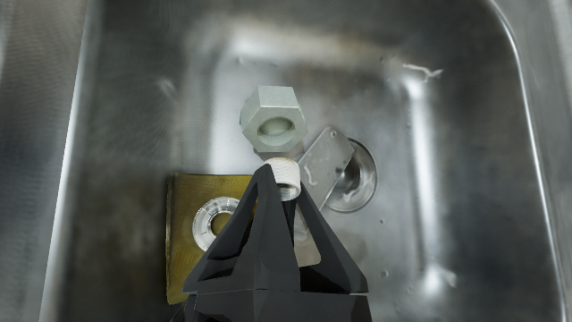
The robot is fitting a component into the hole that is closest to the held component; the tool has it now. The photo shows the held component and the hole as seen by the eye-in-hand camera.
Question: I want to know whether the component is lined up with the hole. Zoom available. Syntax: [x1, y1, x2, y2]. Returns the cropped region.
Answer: [210, 100, 330, 220]
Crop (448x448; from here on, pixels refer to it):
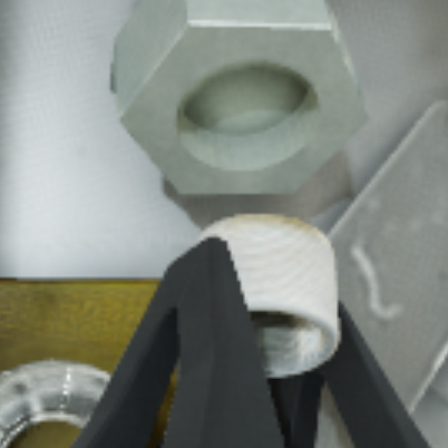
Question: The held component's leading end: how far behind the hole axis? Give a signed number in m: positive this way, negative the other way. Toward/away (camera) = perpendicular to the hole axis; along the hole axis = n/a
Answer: 0.0085
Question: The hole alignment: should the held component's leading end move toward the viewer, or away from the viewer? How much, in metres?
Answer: 0.0085 m toward
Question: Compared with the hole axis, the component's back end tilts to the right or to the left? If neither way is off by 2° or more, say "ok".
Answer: left
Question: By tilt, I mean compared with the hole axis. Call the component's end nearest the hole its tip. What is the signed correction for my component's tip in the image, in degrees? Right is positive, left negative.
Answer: -8.9°
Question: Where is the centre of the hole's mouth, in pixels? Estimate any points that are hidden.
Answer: (248, 120)
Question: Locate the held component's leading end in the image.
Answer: (262, 256)
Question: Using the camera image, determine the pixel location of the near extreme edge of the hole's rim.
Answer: (238, 62)
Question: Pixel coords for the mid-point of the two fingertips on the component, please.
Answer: (258, 279)
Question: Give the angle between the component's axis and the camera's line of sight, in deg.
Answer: 54.7
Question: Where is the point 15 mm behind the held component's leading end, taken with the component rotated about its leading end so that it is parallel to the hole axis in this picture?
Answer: (273, 319)
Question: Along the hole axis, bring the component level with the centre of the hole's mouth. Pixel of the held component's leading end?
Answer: (243, 148)
